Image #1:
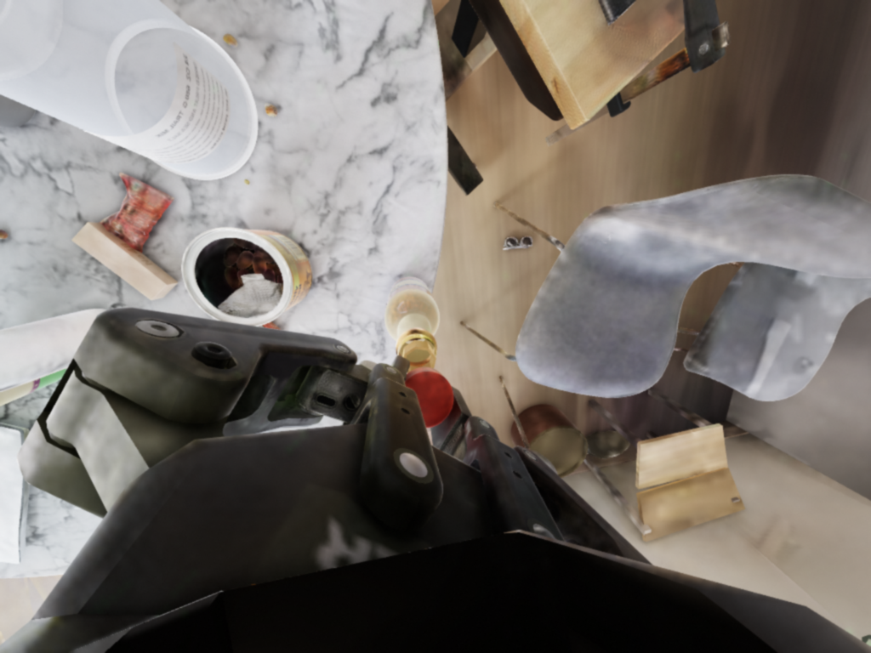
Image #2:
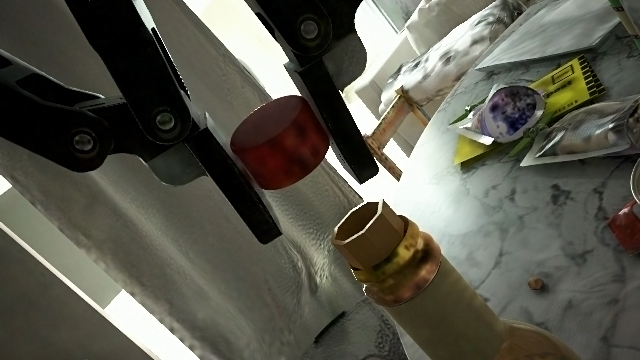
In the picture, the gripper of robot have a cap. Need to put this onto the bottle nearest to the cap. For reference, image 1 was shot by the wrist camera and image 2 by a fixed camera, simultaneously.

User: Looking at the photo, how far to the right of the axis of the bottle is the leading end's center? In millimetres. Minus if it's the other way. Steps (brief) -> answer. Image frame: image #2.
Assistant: Leading end at [291, 159], bottle at [356, 220]
Gap along the axis ≈ 25.4 mm
Pushed straight on, it lands at [348, 222]
Its miss has a component of 7.4 px to the left
Scale that way ≈ 3.44 px/mm
Offset = 7.4 / 3.44 = 2.2 mm
Final answer: -2.2

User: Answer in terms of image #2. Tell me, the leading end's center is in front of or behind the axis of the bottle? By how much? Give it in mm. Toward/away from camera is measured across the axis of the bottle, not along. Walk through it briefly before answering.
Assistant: Image #2: leading end at [291, 159], bottle at [356, 220]
Image #1: leading end at [423, 392], bottle at [419, 362]
Let g be the gap along the axis, d the offset away from image #2's camera, and s the offset to the right in image #2
s ≈ -2.1 mm
In image #2 it looks 24.8 mm out along the axis: 0.93 g + 0.36 d = 24.8
In image #1 it looks -0.1 mm across the axis (right is positive): -0.6 d - 0.8 s = -0.1
Solving: g = 25.5 mm, d = 3.0 mm
Final answer: Behind, 3.0 mm

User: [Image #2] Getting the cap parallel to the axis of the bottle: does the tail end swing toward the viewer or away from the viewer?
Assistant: Away

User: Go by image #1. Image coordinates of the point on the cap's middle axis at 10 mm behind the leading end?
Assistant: [426, 398]

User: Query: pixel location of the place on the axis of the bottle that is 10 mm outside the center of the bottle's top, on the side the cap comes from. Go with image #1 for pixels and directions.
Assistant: [420, 370]

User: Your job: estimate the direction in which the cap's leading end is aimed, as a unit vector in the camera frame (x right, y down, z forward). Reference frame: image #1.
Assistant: [-0.17, 0.00, 0.99]

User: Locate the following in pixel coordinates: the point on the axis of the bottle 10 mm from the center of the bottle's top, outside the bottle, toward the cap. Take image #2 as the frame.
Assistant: [334, 195]

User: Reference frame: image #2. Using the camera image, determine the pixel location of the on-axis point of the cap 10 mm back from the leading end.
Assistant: [273, 132]

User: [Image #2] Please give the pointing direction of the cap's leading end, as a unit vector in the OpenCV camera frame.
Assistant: [0.47, 0.71, 0.52]

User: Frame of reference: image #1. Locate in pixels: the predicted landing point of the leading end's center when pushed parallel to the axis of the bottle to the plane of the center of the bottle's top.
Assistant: [419, 368]
